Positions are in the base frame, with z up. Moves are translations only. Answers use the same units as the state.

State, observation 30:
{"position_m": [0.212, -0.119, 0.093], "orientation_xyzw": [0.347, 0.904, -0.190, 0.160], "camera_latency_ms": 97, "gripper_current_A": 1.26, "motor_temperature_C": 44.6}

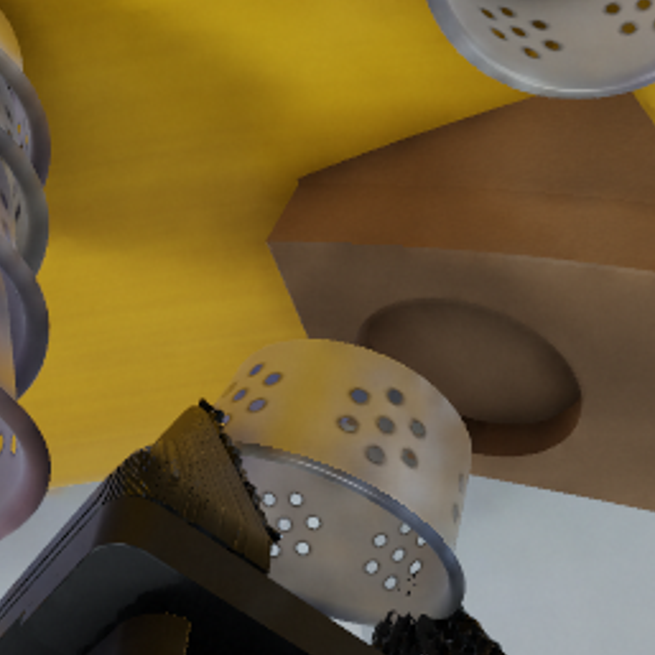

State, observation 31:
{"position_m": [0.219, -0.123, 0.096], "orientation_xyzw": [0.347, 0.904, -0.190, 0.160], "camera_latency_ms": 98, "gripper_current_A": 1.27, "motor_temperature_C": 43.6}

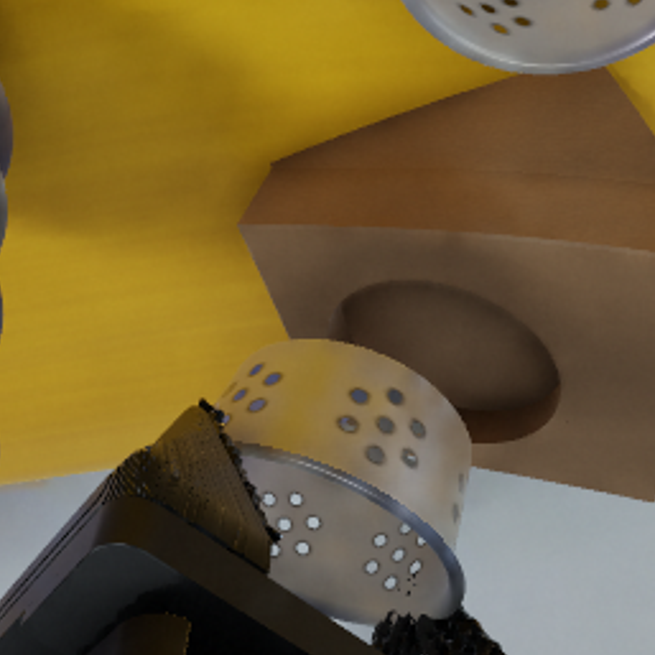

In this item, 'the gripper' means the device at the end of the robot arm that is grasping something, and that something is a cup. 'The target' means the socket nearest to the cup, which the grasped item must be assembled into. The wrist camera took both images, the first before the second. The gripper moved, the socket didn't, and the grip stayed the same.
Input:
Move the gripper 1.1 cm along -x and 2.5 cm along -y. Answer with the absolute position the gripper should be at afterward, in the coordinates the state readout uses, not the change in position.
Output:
[0.208, -0.148, 0.096]

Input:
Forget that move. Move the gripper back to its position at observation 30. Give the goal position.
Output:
[0.212, -0.119, 0.093]
